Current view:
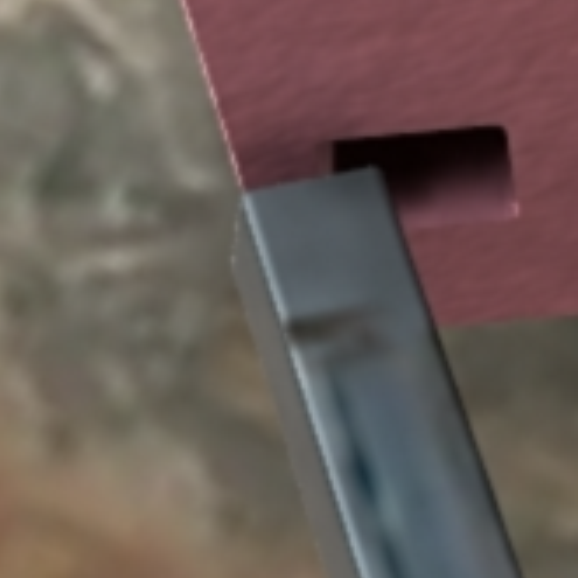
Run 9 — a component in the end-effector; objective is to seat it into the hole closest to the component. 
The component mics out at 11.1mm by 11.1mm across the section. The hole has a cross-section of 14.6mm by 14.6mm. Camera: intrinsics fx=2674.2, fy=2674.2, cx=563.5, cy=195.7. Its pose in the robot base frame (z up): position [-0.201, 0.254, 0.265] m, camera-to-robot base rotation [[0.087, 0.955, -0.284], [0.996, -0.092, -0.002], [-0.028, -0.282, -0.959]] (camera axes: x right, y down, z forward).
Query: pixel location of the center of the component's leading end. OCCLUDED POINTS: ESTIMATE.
x=304, y=214
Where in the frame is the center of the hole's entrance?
x=418, y=181
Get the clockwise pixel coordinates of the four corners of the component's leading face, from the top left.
x=237, y=188, x=381, y=161, x=367, y=238, x=228, y=266
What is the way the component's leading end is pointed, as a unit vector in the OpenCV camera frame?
[-0.32, -0.82, 0.47]
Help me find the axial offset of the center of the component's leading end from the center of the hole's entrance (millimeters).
4.1
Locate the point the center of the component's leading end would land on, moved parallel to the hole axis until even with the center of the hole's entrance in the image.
x=302, y=167
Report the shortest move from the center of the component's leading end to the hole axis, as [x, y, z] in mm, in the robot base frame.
[0.9, 8.6, -3.6]
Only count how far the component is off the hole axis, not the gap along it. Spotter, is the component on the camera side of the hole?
Yes
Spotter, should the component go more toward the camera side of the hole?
No
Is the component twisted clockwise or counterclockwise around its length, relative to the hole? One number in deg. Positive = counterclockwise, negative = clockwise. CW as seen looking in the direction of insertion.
-13
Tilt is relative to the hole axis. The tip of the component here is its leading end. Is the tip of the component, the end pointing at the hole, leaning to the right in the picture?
No
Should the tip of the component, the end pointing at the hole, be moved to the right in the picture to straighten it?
Yes
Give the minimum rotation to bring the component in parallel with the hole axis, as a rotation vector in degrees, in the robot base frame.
[3, -1, -14]
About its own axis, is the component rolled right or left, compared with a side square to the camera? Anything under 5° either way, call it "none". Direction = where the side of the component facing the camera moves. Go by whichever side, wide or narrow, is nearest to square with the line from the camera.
Right
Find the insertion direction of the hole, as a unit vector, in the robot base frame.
[-0.97, 0.00, -0.23]
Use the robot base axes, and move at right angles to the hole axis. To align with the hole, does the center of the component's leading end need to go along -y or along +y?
+y
